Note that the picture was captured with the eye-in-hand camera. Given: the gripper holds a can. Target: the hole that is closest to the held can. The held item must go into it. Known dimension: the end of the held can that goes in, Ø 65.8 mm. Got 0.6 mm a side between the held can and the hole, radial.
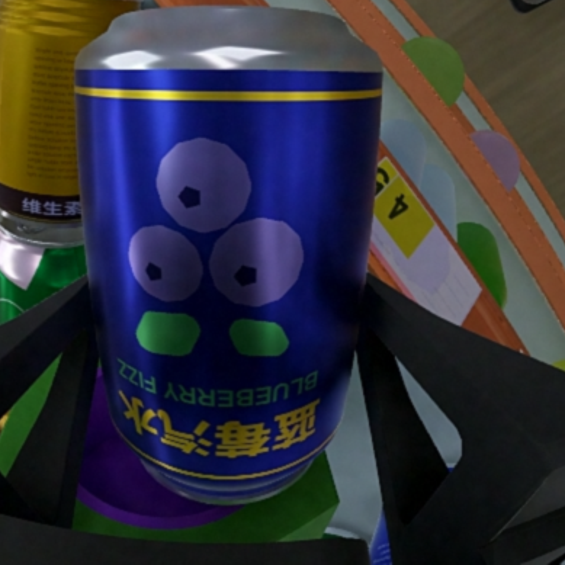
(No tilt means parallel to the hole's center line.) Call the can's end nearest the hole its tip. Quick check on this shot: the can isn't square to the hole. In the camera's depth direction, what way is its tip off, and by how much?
Toward the camera, 4°
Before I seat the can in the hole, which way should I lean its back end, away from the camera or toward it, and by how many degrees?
Toward the camera, by 4 degrees.
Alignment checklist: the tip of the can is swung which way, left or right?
right
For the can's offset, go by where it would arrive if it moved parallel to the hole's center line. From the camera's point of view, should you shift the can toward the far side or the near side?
The far side
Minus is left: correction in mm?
-19.9 mm
